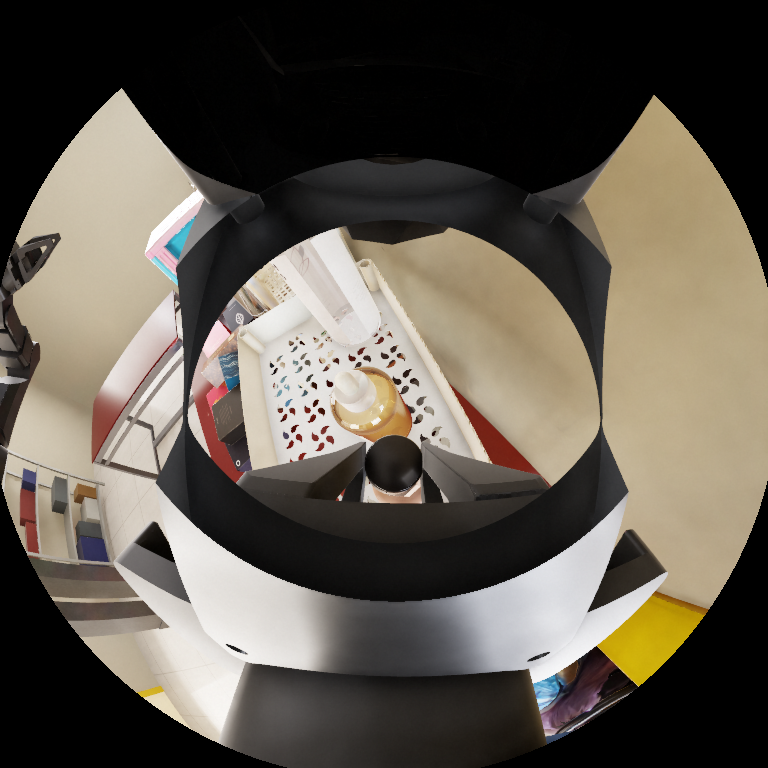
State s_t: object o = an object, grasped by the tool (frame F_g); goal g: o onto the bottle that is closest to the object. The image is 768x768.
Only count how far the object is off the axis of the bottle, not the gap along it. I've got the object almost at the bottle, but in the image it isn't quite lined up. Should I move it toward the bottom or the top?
bottom

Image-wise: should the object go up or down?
Down

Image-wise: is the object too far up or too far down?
Too far up

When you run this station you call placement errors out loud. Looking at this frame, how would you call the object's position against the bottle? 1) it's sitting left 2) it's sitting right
1

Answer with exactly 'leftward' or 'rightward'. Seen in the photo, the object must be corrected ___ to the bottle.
rightward

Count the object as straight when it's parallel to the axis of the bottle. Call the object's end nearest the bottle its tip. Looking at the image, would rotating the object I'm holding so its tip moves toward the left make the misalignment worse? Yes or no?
Yes

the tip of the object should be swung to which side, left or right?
right
